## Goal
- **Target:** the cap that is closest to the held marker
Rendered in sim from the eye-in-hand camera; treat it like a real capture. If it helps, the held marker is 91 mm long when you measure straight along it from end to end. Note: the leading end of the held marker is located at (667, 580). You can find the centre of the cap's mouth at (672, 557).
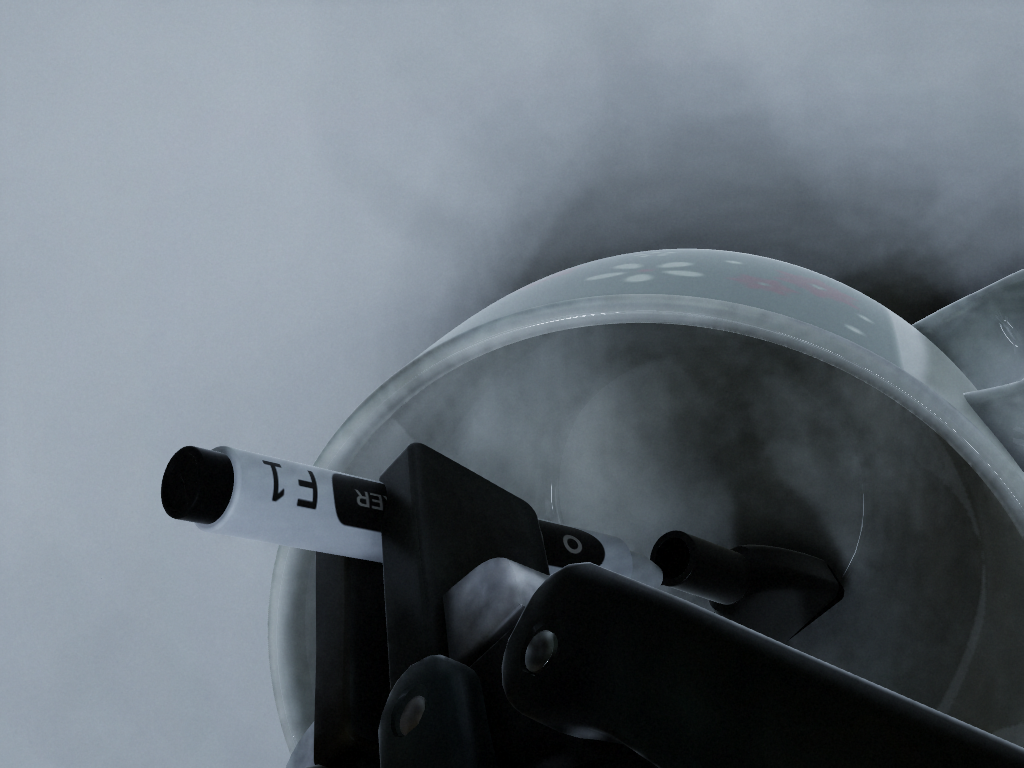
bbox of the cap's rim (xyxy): [655, 537, 689, 578]
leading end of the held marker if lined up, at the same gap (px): (620, 539)
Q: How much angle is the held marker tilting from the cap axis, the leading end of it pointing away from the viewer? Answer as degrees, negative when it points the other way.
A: 1
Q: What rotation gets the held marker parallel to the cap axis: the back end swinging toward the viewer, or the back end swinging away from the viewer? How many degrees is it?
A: away, 1°
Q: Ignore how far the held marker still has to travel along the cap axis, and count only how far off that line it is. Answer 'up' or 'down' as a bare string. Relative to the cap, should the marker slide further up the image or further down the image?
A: up
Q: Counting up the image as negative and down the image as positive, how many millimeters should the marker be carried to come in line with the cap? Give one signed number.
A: -4 mm
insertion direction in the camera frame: [0.67, 0.30, 0.68]
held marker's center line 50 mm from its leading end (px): (447, 535)
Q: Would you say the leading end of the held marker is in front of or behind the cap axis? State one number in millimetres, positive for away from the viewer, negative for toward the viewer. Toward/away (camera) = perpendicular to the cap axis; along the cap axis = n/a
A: -12
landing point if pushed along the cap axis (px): (719, 597)
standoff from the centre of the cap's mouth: 15 mm
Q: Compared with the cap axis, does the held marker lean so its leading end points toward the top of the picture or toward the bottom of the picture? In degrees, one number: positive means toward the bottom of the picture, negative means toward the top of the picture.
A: -4
